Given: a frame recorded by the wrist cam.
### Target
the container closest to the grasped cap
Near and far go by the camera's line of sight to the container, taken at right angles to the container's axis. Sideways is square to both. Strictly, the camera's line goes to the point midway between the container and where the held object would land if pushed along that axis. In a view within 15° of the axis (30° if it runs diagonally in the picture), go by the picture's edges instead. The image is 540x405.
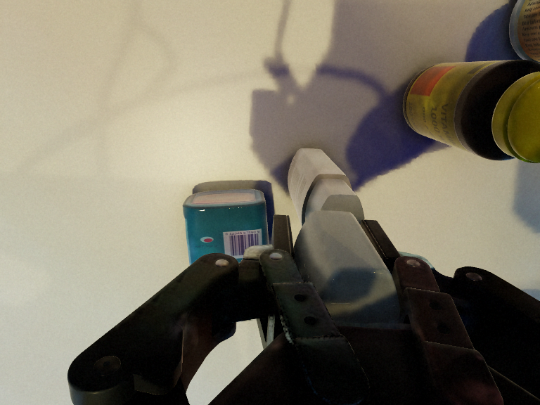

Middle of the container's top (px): (339, 233)
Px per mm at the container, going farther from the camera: 1.8
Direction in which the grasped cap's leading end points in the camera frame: [-0.04, -0.36, 0.93]
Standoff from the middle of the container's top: 26 mm
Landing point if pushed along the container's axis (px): (315, 234)
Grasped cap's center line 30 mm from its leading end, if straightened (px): (343, 304)
